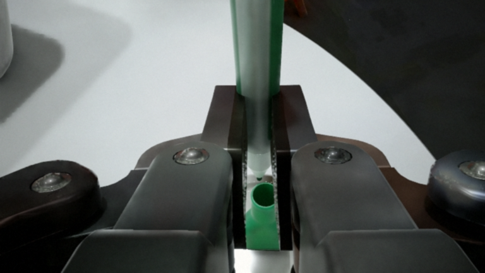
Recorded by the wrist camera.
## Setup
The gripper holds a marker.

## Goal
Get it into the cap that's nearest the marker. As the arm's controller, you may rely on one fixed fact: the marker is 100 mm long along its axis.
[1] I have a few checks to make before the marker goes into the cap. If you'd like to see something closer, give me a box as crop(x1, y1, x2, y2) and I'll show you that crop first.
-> crop(200, 140, 320, 260)
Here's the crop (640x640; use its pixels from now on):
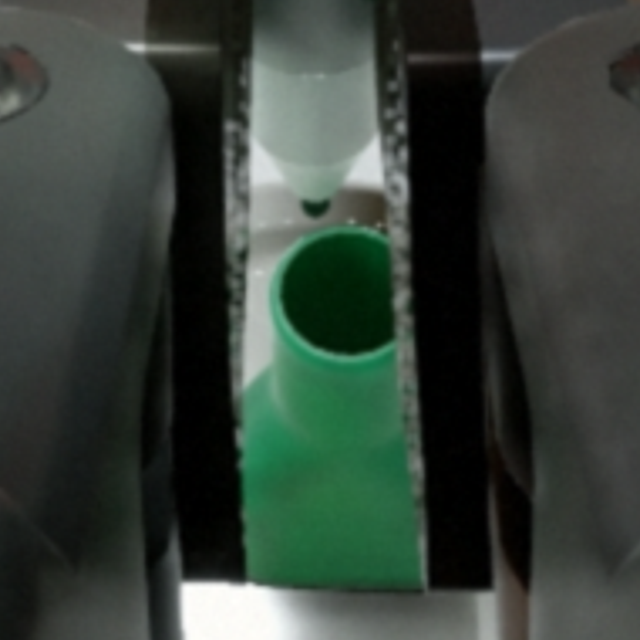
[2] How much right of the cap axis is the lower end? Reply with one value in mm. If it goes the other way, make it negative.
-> -2.2
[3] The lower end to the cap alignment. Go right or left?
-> Right
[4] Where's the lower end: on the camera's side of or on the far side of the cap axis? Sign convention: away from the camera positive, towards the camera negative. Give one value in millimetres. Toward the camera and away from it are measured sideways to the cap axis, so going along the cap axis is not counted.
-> -2.2
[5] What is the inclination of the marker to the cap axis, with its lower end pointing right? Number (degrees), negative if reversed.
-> 0
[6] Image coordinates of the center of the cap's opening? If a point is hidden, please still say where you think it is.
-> (347, 292)
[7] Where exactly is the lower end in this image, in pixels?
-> (315, 220)
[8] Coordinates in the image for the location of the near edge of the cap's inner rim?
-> (347, 356)
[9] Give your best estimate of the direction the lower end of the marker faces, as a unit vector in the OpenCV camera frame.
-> [0.04, 0.57, 0.82]
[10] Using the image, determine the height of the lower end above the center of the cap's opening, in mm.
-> 14.1 mm
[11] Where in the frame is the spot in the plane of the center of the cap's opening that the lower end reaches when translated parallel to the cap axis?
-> (315, 321)
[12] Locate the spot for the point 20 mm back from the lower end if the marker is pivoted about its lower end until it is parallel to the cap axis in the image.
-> (314, 42)
